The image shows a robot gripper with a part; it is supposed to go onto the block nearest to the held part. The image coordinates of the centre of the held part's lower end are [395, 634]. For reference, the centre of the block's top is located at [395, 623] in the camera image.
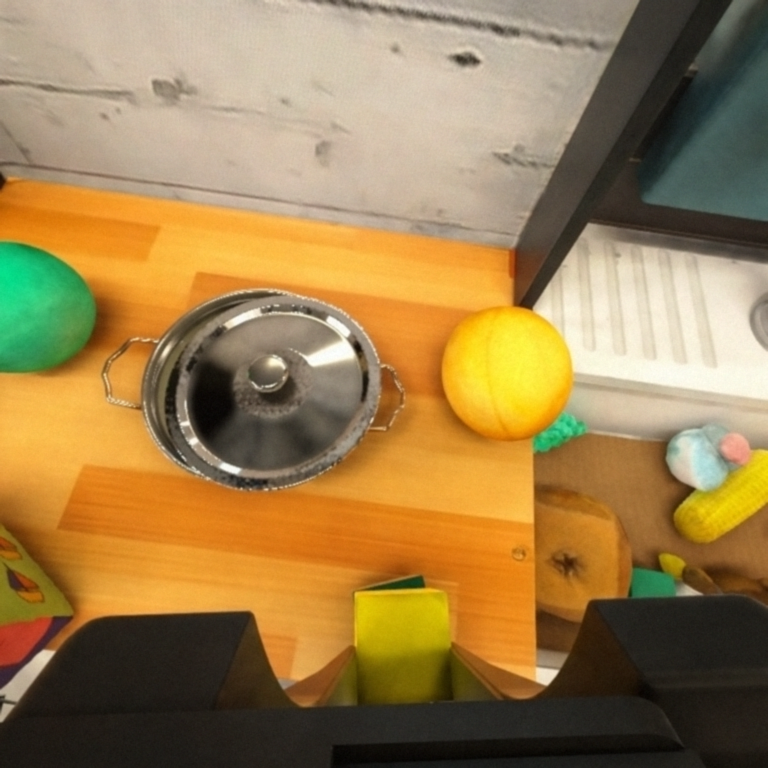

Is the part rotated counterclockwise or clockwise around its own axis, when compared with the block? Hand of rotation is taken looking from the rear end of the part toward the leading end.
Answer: clockwise
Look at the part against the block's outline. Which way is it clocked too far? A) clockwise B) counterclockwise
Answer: A
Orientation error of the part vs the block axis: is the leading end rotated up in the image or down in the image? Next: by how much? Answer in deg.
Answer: 0 degrees
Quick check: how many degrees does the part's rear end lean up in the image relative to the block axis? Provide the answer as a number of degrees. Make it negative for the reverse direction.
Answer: 0
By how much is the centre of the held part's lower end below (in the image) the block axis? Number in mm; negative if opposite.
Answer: 3
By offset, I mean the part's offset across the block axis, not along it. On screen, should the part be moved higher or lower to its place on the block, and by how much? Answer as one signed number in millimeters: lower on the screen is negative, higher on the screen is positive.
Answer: +3 mm
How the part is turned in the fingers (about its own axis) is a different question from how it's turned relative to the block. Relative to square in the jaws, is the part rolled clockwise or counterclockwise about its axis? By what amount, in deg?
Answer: 0 degrees
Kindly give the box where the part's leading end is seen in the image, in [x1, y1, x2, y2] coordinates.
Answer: [354, 588, 437, 684]
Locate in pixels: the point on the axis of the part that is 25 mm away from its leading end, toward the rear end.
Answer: [403, 645]
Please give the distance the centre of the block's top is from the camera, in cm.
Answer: 19.0 cm
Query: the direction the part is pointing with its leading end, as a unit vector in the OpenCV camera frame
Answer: [-0.08, 0.39, 0.92]
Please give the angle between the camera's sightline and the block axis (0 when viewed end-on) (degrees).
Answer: 8 degrees
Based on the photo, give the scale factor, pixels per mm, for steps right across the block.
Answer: 2.6
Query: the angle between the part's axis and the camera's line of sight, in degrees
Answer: 9 degrees
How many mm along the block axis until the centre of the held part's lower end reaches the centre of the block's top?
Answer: Hard to tell from nearly end-on: roughly 0 to 20 mm. A look from the side would help.
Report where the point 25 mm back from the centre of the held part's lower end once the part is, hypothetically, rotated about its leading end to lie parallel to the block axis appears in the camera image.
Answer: [402, 644]
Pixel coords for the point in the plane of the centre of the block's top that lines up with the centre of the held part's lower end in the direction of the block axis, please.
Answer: [393, 632]
